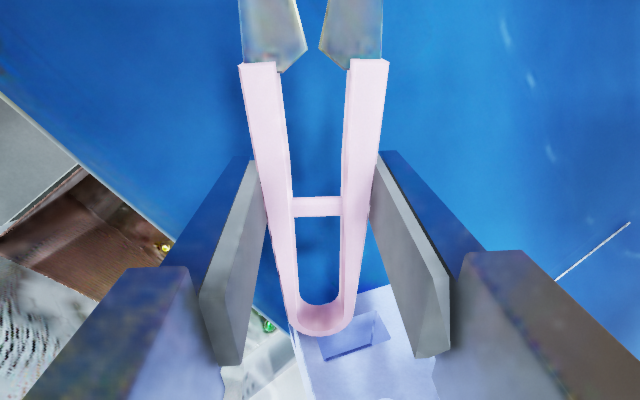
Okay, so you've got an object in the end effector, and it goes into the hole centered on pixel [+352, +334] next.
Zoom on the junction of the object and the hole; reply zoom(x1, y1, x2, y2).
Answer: zoom(140, 80, 440, 380)
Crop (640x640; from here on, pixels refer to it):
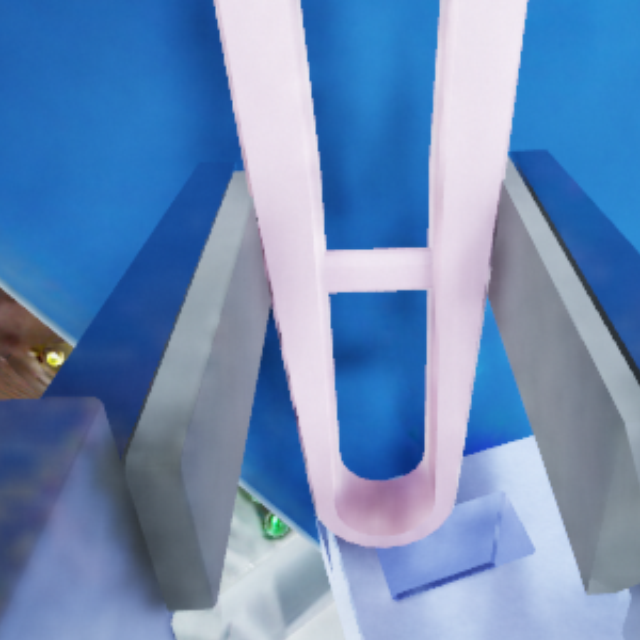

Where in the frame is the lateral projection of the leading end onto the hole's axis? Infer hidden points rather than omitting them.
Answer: (453, 533)

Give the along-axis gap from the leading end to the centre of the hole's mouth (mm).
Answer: 2.4 mm

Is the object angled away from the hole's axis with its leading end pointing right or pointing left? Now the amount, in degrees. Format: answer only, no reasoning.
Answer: 0°

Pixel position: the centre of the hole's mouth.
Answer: (452, 542)

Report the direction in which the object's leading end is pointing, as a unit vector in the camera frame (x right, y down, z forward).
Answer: [0.02, 0.87, 0.50]

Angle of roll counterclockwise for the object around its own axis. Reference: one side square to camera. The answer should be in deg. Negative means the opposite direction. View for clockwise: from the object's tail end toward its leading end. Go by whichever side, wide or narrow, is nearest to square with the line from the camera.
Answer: 1

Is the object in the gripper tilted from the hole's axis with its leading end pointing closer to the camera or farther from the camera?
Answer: Closer

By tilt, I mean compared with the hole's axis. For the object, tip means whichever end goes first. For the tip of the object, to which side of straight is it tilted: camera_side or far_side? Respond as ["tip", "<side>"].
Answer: ["tip", "camera_side"]

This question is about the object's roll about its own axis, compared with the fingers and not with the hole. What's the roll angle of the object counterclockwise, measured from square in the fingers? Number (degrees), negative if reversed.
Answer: -1

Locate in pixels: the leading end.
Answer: (384, 520)

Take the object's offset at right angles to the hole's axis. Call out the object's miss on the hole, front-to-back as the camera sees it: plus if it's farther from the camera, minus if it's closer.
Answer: +1.6 mm

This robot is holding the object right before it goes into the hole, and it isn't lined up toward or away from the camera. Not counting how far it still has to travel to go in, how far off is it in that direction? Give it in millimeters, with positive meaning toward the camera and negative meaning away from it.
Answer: -1.6 mm

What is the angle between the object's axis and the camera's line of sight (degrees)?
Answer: 38°

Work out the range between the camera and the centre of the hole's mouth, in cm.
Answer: 10.7 cm

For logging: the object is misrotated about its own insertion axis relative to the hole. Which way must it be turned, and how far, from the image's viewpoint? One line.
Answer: counterclockwise 16 degrees

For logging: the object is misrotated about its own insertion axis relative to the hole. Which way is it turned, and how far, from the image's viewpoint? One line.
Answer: clockwise 16 degrees

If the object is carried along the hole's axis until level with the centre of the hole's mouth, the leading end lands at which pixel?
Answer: (385, 529)

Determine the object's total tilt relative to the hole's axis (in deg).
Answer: 9°
